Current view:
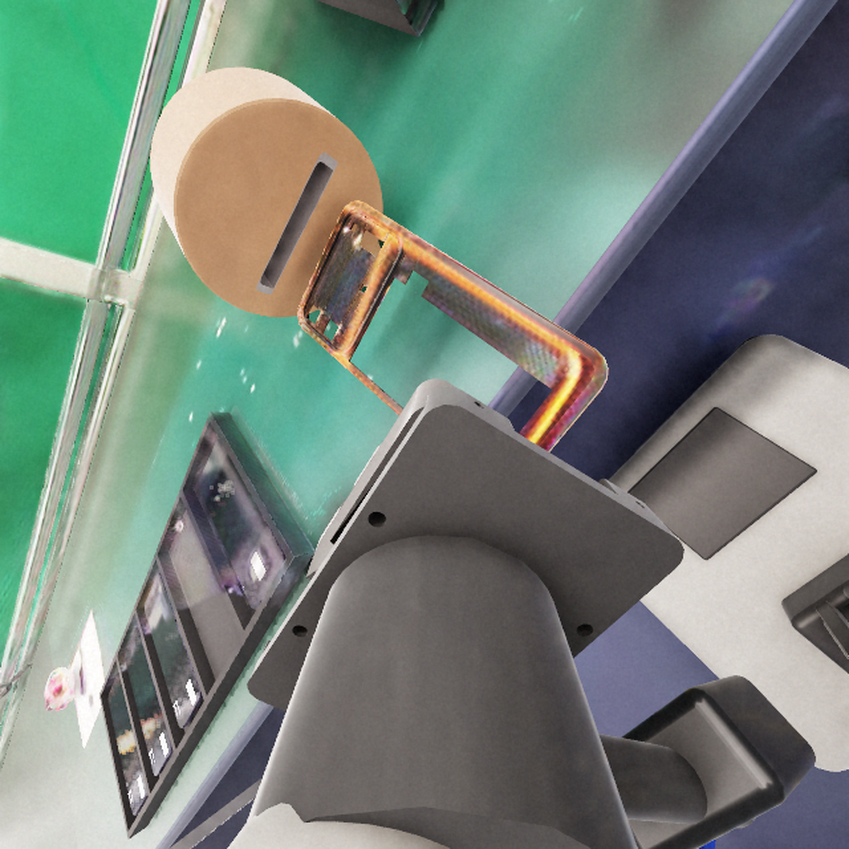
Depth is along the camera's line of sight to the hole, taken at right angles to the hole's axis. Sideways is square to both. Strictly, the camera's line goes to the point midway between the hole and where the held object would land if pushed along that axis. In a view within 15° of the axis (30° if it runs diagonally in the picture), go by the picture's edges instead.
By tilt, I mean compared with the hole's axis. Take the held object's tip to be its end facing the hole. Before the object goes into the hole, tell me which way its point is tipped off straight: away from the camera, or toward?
Toward
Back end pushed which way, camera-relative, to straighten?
Toward the camera.
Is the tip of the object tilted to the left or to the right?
The tip is tilted to the left.
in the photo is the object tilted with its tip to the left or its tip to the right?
left
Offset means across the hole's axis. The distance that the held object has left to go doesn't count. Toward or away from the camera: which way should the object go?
Toward the camera
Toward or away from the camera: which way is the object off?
Away from the camera
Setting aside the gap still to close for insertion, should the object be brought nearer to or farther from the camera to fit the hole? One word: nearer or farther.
nearer
